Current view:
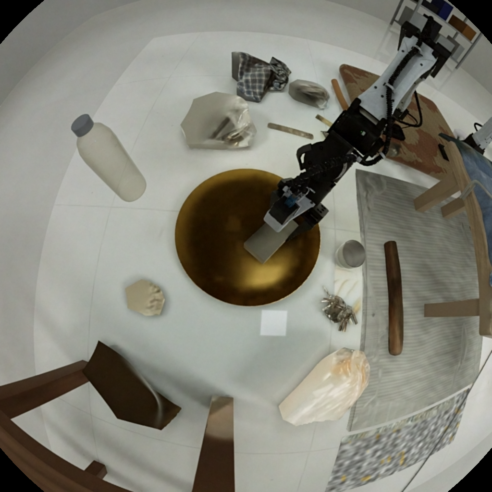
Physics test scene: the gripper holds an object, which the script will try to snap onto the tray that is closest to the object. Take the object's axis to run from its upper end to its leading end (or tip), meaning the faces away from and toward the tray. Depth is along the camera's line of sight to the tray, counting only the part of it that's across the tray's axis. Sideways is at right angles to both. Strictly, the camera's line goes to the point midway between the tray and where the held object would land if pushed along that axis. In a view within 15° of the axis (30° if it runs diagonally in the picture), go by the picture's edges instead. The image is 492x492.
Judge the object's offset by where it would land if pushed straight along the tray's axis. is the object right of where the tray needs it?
yes
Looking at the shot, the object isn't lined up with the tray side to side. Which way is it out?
Right
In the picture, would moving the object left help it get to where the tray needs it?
Yes
